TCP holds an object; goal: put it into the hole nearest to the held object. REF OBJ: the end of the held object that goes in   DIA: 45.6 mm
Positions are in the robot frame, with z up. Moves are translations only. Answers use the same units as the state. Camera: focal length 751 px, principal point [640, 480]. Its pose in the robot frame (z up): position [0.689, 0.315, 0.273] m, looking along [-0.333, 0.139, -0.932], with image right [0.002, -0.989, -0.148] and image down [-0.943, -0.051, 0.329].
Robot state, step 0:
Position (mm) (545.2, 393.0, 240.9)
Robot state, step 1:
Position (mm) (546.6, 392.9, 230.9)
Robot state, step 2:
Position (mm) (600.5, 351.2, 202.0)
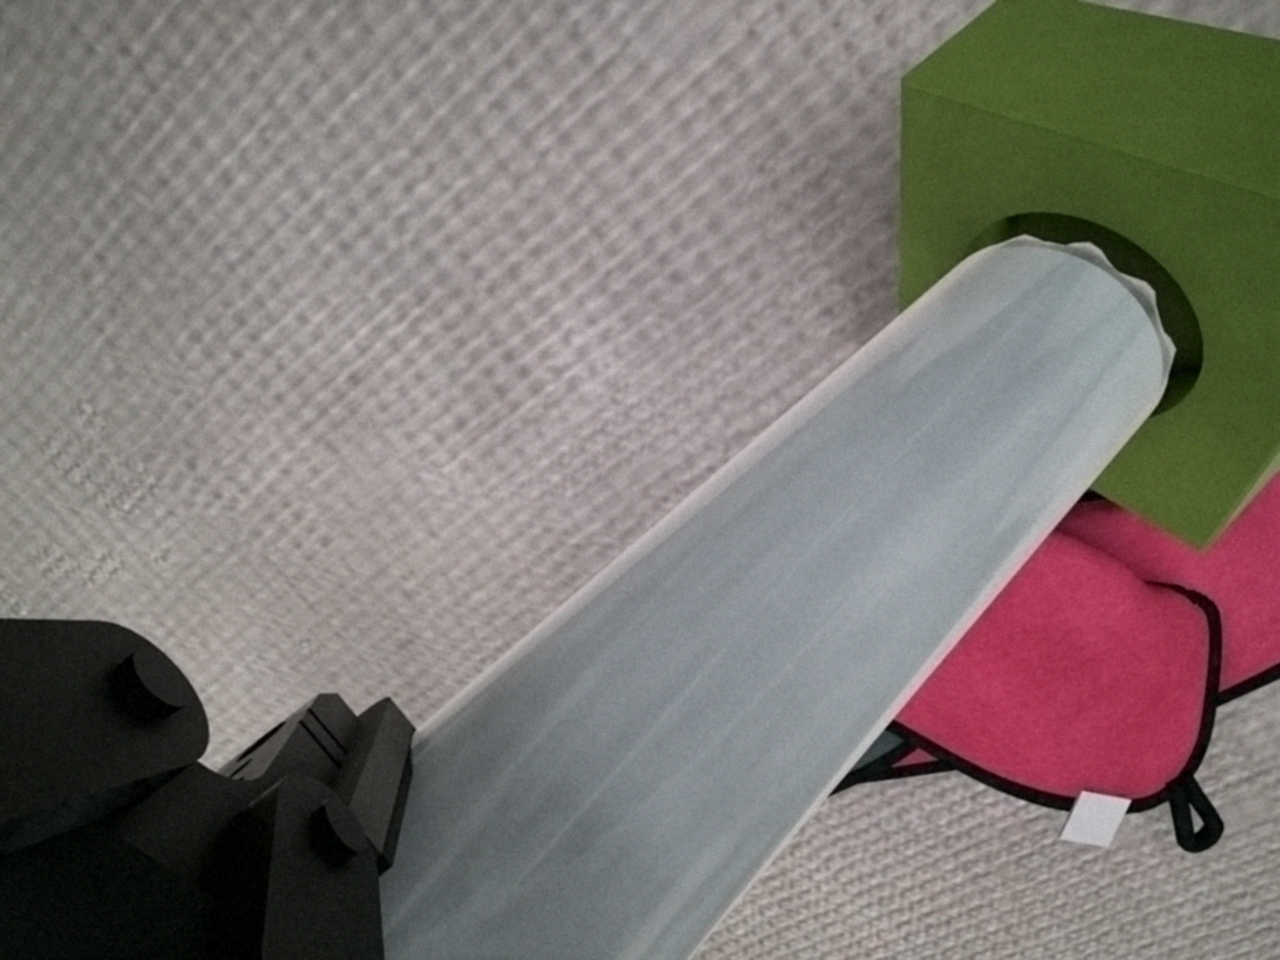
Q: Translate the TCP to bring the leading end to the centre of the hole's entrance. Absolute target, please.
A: (602.8, 346.3, 196.2)
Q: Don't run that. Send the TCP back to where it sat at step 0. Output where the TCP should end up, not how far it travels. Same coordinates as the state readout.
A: (545.2, 393.0, 240.9)
